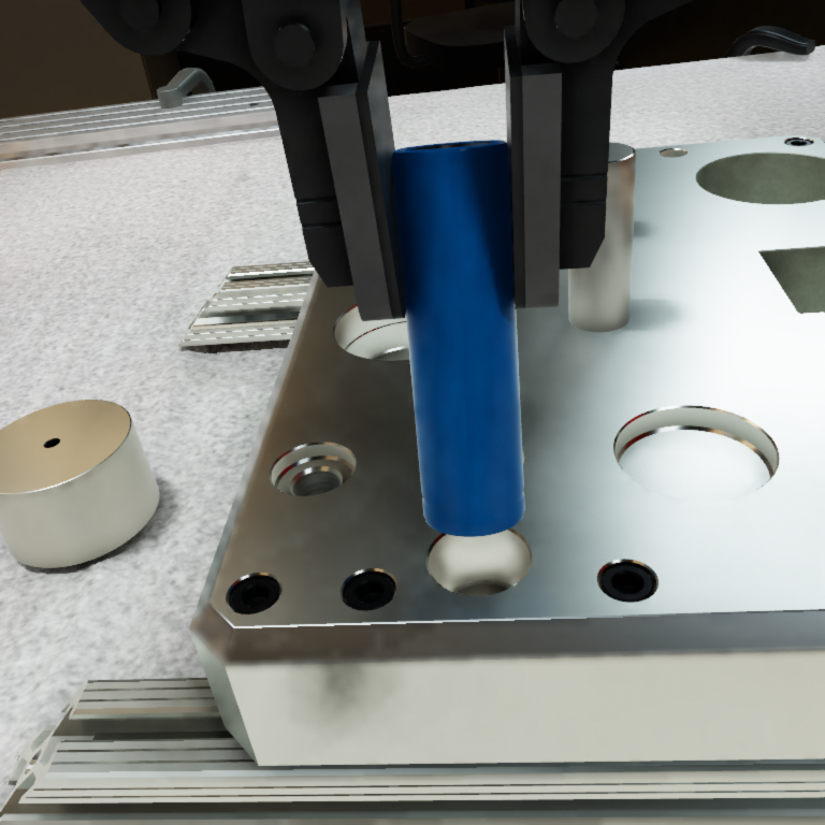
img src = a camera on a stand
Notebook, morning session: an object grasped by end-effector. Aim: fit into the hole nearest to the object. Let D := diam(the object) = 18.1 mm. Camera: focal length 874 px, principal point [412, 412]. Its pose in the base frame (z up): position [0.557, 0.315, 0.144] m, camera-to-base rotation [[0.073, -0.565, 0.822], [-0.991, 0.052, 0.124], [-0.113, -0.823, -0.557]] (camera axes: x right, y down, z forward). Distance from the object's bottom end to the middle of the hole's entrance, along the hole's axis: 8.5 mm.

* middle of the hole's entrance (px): [478, 557]
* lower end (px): [474, 515]
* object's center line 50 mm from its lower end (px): [455, 234]
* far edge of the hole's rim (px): [475, 523]
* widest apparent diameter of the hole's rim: 101 px
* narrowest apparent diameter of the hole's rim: 71 px
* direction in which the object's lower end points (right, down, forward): [0.08, 0.94, 0.33]
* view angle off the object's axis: 64 deg
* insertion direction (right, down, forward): [0.11, 0.82, 0.56]
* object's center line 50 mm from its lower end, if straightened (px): [449, 258]
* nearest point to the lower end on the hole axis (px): [475, 522]
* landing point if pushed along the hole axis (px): [477, 549]
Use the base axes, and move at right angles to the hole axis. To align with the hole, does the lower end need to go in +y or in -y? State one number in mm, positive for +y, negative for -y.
-0.2
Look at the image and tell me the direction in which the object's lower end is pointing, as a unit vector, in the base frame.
[-0.25, 0.01, -0.97]
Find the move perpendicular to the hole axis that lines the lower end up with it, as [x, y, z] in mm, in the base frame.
[-2.0, -0.2, 0.0]
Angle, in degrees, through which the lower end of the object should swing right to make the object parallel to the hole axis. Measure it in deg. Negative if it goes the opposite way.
2
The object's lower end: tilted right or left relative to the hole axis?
left
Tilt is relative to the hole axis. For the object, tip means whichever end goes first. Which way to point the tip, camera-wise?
Away from the camera.
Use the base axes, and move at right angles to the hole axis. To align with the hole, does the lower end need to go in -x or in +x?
-x
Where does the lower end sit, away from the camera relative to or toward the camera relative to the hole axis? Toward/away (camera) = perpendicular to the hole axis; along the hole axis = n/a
away
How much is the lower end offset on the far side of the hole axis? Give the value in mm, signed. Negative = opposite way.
2.0
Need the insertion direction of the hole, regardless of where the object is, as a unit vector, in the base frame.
[0.00, 0.00, -1.00]
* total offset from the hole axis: 2.0 mm
